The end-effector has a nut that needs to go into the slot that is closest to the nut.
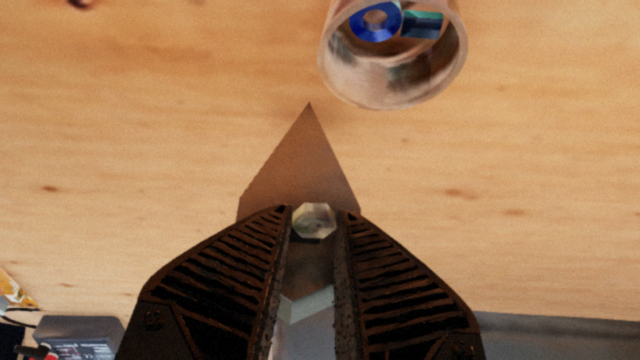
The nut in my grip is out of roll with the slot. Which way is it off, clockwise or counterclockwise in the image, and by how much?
Counterclockwise, by 4.7°.
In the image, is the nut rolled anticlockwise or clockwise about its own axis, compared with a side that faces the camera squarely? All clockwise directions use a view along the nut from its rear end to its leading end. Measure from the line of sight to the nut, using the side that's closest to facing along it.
anticlockwise
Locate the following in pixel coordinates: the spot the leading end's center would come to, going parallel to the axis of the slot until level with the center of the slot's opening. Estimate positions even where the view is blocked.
(311, 240)
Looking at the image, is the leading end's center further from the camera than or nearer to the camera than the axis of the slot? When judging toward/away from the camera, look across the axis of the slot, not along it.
nearer
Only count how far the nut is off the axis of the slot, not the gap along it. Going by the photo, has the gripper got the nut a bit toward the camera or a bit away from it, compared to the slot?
A bit toward the camera, 2 mm.
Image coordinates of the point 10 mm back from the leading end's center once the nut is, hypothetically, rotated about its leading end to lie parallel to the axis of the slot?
(315, 213)
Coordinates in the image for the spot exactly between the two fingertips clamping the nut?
(314, 216)
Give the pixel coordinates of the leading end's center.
(312, 231)
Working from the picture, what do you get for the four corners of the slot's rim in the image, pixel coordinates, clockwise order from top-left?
(275, 221), (322, 225), (321, 244), (273, 240)
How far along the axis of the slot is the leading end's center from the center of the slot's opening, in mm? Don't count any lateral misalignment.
6 mm
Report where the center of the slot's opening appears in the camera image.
(298, 232)
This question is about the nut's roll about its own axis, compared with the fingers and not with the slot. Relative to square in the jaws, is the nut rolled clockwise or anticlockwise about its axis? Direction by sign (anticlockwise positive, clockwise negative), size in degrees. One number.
5.8
